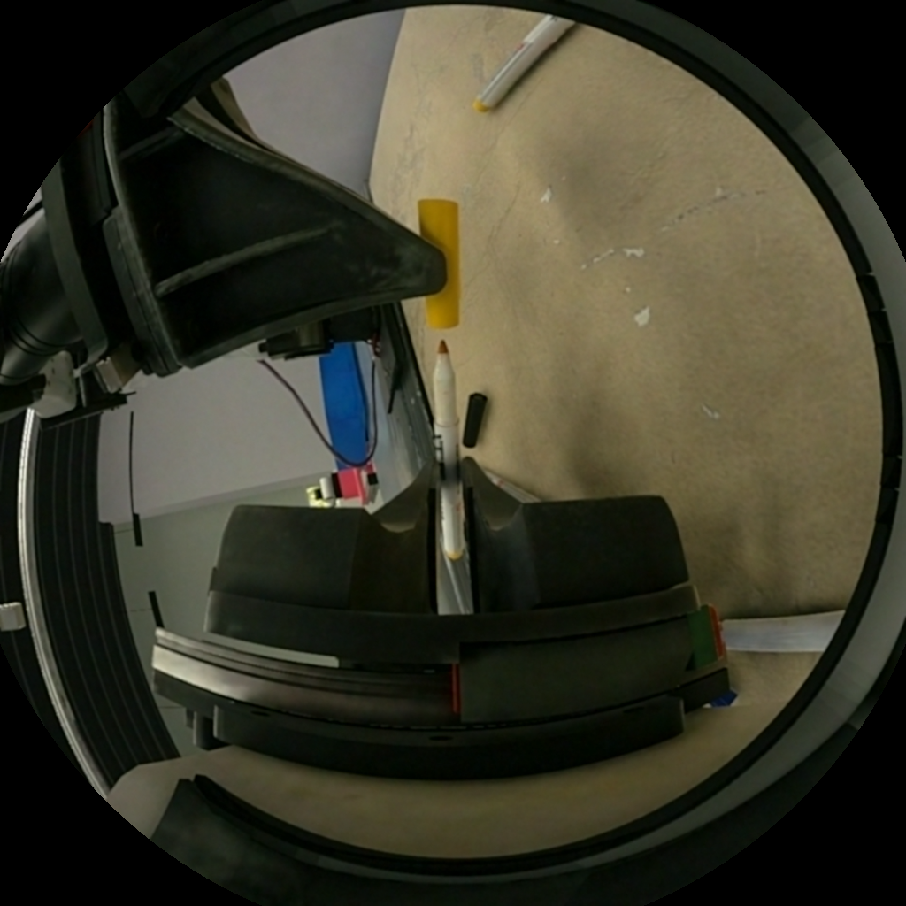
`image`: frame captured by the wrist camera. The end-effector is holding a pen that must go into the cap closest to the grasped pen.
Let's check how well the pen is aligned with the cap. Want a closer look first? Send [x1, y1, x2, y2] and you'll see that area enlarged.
[390, 290, 500, 400]
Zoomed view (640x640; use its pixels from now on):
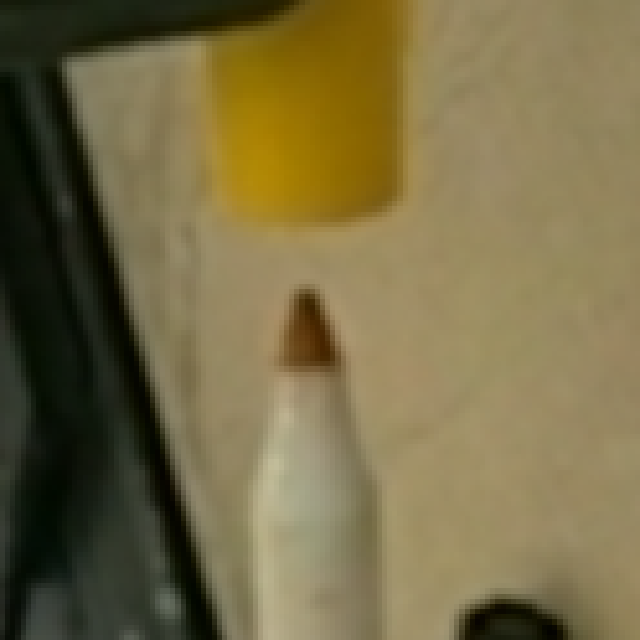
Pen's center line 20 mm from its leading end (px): [321, 581]
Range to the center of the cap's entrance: 11.5 cm

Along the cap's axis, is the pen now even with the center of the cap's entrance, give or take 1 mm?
No
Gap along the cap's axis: 4.9 mm
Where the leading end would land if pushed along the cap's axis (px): [302, 209]

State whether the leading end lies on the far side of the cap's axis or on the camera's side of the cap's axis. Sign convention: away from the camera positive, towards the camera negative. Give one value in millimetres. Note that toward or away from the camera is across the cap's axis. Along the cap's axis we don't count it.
-2.3
